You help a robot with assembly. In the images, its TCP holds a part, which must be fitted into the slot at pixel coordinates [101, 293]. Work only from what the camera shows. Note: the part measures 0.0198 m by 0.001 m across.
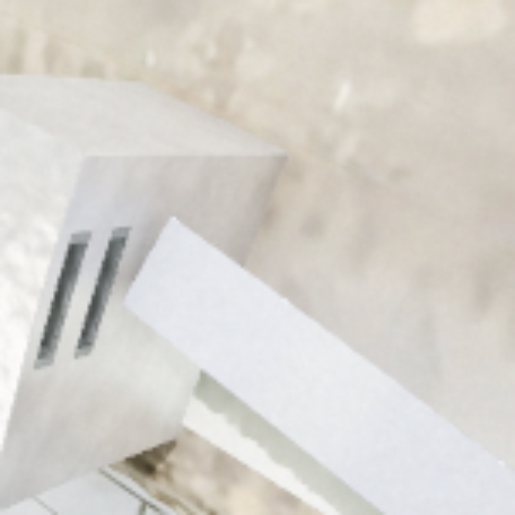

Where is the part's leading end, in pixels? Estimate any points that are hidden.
[147, 261]
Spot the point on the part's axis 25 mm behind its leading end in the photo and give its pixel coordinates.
[236, 330]
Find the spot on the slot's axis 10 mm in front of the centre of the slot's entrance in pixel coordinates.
[138, 316]
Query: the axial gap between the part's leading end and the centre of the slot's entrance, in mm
2.7
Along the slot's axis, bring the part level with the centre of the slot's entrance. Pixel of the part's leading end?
[137, 255]
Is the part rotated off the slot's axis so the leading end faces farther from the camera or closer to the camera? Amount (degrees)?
1 deg farther
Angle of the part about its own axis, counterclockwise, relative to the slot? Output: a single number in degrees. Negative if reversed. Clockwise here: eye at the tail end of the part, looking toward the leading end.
-12
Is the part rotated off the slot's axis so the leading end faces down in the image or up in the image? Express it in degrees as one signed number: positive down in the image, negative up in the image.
-6
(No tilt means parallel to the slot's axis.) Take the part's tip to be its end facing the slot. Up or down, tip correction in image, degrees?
Down 6°
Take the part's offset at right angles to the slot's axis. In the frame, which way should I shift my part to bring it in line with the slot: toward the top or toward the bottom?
bottom
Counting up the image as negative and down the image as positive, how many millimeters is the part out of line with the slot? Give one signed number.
-9.9 mm
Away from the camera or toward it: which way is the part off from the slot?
away
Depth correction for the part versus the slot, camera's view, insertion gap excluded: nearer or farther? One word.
nearer
